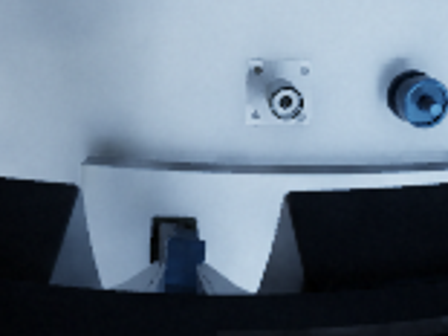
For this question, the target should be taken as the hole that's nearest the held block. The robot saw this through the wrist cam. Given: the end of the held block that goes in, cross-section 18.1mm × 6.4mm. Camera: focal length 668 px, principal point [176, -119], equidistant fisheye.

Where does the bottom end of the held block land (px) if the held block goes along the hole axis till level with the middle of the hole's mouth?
[181, 257]
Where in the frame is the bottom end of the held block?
[181, 258]
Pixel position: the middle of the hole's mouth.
[172, 256]
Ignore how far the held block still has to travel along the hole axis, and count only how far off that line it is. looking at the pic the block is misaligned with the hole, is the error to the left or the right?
to the right
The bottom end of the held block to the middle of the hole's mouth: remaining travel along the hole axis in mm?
1.0 mm
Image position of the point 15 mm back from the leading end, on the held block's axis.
[180, 283]
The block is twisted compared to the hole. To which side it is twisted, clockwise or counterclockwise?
Clockwise
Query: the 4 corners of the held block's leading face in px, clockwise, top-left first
[174, 226], [198, 230], [188, 289], [164, 286]
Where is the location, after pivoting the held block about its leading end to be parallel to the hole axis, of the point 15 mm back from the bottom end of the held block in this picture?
[179, 283]
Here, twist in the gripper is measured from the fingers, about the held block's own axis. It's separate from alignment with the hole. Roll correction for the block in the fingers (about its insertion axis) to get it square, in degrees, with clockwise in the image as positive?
-7°
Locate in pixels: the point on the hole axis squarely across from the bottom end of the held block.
[172, 257]
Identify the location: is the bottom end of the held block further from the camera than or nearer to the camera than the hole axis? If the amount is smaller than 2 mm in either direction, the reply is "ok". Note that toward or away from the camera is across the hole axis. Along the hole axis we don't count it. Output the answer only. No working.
ok
